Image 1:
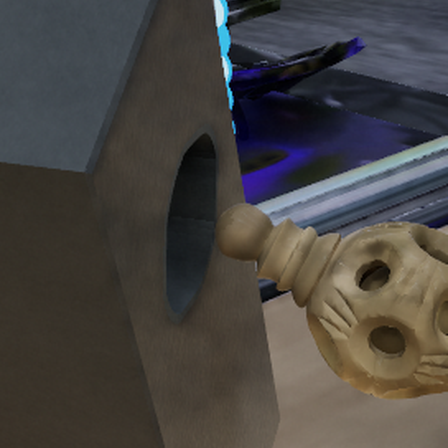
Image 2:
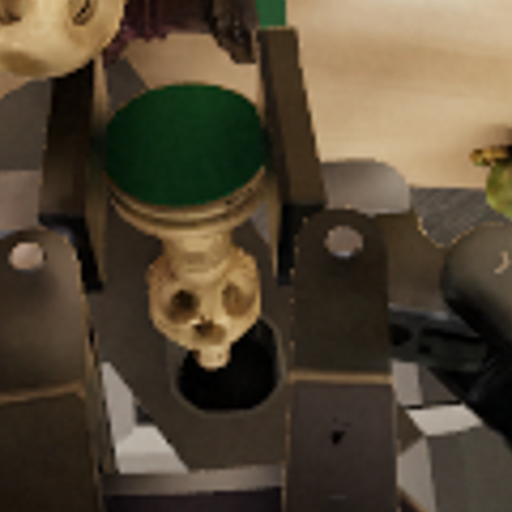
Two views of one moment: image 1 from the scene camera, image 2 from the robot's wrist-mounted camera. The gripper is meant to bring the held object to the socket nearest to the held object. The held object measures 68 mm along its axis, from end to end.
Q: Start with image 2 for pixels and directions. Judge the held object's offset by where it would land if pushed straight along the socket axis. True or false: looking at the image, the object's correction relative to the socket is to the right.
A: True

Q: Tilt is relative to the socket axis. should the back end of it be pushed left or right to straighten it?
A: right

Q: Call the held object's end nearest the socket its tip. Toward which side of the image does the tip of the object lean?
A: Right

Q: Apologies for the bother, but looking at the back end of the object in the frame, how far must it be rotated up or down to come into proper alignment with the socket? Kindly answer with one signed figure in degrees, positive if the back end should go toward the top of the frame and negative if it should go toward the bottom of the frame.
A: -21°

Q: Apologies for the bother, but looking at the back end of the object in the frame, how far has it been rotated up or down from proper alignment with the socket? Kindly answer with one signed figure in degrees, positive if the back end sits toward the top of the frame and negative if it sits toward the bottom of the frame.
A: +21°

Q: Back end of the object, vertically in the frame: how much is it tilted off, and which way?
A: 21°, up
